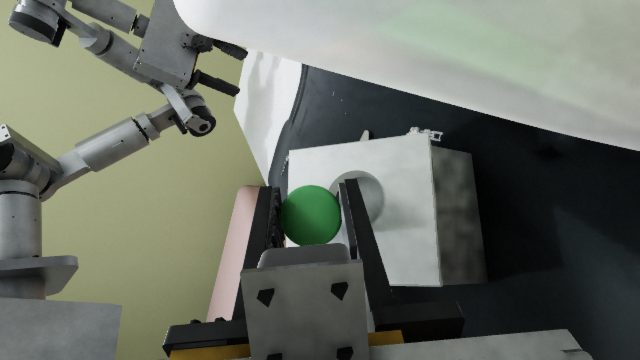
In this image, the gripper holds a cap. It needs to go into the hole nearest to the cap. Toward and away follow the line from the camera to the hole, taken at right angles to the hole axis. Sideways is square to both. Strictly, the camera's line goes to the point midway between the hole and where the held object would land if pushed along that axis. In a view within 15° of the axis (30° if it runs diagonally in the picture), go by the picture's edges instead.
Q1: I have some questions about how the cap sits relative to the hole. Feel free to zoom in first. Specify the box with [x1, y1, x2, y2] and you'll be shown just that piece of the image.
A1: [200, 120, 400, 320]
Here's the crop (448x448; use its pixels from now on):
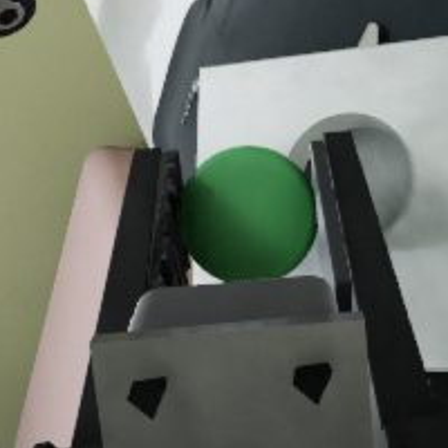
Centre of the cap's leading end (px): (252, 207)
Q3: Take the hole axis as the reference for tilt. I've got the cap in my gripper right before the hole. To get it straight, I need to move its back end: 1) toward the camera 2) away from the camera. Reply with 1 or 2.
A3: 2
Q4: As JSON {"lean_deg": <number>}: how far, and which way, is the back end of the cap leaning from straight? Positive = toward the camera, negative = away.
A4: {"lean_deg": 24.3}
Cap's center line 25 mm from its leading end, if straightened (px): (211, 190)
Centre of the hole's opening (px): (346, 177)
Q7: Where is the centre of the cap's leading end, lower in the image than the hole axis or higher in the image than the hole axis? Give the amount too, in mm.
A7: Lower, 19 mm
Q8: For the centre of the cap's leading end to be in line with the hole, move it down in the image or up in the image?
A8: Up
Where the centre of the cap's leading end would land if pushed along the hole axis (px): (266, 213)
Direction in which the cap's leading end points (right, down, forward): [0.01, 0.02, 1.00]
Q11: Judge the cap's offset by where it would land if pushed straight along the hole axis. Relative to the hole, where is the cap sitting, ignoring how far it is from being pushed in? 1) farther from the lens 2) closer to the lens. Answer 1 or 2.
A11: 1
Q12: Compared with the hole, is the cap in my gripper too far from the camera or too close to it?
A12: It's too far from the camera.
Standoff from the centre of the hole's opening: 10 mm
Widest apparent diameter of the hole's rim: 134 px
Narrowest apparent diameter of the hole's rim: 127 px
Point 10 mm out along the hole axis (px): (335, 169)
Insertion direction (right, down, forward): [0.36, 0.24, 0.90]
